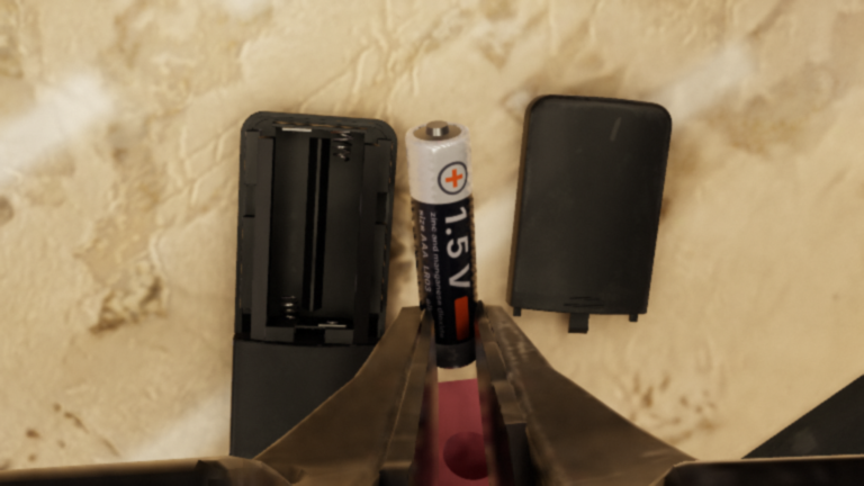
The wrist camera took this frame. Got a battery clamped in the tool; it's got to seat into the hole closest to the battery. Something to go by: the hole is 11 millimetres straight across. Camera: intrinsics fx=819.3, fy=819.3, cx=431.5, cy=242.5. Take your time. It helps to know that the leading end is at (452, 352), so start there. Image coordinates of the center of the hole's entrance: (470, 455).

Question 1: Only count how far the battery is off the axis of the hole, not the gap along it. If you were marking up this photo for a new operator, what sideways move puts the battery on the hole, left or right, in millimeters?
Right, 8 mm

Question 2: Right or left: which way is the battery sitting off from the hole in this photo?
left

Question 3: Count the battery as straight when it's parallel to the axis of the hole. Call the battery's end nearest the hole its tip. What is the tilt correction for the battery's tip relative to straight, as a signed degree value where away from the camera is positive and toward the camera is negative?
+11°

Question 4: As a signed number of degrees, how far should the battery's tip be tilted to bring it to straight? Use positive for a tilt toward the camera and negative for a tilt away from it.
-11°

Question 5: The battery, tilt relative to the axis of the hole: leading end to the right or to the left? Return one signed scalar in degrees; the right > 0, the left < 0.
14

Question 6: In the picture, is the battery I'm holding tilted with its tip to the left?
No

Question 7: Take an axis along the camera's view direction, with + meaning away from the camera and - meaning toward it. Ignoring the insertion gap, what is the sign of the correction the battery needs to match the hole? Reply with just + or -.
-

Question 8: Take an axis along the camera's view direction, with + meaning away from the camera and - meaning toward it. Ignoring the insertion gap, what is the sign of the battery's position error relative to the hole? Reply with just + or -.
+

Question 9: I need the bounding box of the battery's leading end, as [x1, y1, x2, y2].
[424, 336, 480, 370]

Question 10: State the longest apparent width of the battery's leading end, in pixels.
56

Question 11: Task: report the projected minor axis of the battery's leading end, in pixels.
34

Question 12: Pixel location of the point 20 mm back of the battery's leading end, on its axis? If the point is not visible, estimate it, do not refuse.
(445, 258)

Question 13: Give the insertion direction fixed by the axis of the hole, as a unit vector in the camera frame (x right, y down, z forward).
[-0.14, 0.73, 0.67]

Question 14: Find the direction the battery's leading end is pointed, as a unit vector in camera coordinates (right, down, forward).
[0.06, 0.87, 0.48]

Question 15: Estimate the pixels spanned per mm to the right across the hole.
5.1

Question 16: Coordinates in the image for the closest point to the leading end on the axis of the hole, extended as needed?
(493, 380)

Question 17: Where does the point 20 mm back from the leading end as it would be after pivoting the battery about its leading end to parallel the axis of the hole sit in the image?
(470, 276)

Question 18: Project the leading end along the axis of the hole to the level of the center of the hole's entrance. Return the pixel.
(433, 428)
